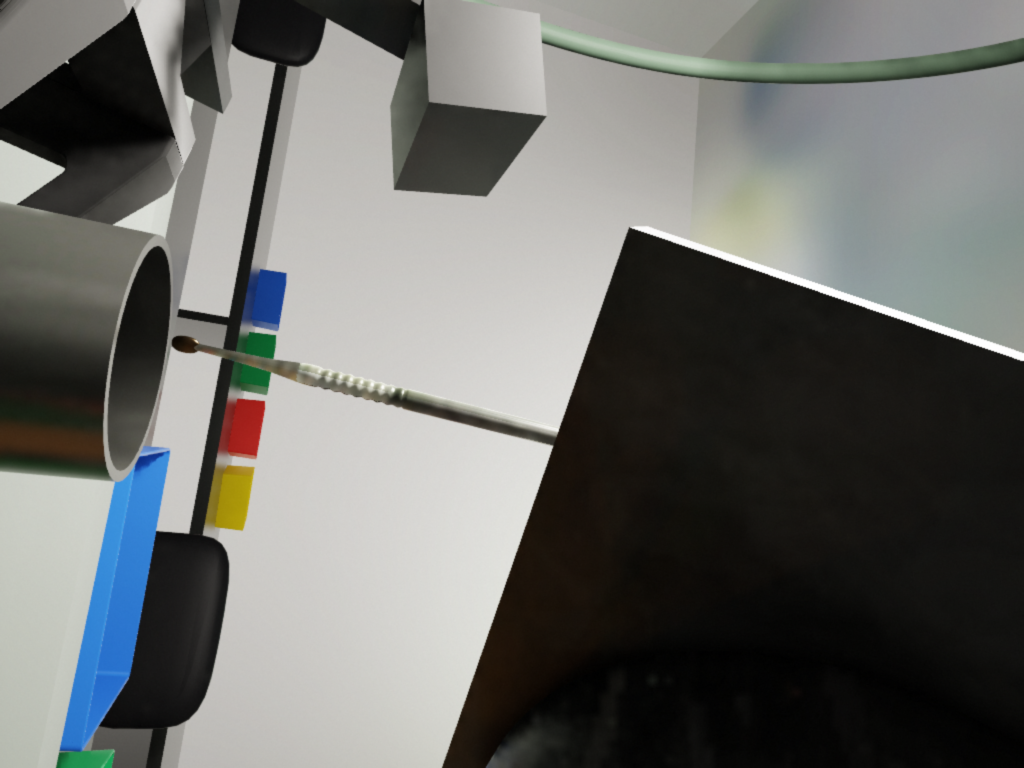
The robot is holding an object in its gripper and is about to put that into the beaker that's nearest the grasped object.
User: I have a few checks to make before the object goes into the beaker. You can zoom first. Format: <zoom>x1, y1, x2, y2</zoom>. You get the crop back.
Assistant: <zoom>0, 80, 510, 590</zoom>
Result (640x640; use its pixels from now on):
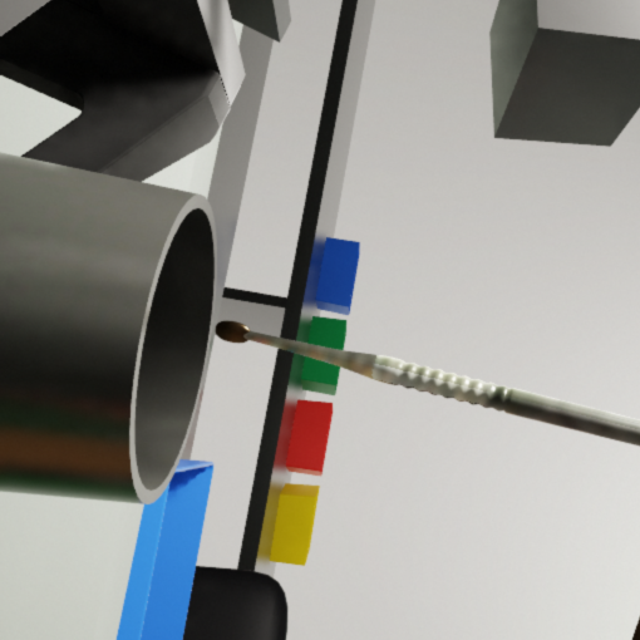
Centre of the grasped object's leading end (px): [215, 327]
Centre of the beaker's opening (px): [179, 349]
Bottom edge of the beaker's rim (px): [155, 490]
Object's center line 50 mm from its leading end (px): [535, 407]
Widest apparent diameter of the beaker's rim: 284 px
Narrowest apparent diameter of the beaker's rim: 64 px
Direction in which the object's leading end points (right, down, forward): [-0.96, -0.25, -0.12]
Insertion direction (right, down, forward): [-0.94, -0.15, -0.30]
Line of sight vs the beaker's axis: 79°

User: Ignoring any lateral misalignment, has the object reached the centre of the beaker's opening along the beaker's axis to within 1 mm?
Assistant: No
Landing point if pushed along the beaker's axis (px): [187, 323]
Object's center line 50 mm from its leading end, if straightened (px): [536, 378]

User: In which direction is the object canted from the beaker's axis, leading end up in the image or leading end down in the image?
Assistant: Up

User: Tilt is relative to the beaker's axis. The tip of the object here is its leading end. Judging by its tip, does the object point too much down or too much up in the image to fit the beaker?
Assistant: up

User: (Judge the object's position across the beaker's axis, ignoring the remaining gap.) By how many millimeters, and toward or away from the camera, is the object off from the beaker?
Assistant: 2.5 mm away from the camera.

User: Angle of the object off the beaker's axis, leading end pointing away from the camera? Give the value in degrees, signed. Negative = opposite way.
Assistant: 10

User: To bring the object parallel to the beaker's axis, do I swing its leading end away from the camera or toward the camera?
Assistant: Toward

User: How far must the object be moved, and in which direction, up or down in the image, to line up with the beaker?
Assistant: 4.0 mm down
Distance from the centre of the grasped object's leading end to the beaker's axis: 0.47 cm
